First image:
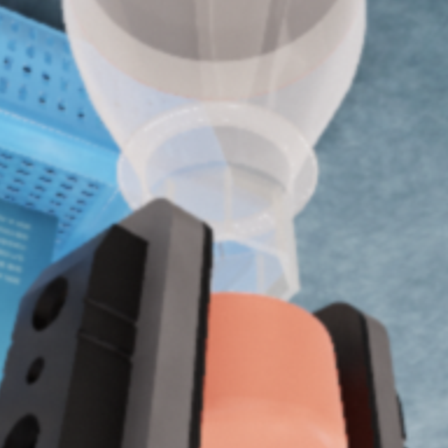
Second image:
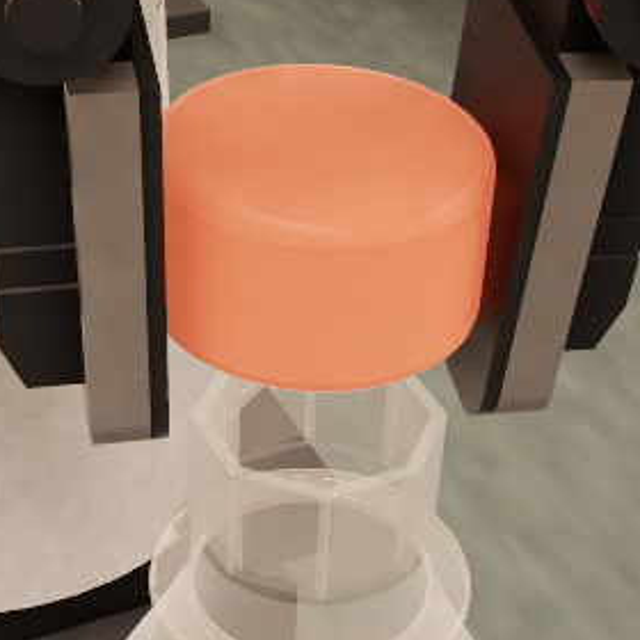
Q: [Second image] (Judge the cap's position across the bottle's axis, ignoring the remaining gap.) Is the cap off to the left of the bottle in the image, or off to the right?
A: It's off to the left.
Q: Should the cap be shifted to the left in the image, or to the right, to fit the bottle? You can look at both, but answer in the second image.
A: It should be shifted to the right.
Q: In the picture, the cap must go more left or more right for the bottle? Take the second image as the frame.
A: More right
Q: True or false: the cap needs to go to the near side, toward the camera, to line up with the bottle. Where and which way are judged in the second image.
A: True
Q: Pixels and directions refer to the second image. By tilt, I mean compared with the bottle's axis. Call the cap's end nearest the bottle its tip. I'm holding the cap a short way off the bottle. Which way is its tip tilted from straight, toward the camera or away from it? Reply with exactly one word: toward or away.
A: toward
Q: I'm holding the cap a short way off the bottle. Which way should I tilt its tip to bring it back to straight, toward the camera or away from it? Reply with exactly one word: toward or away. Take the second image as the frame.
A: away
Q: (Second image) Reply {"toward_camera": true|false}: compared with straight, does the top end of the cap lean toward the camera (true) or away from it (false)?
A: {"toward_camera": false}
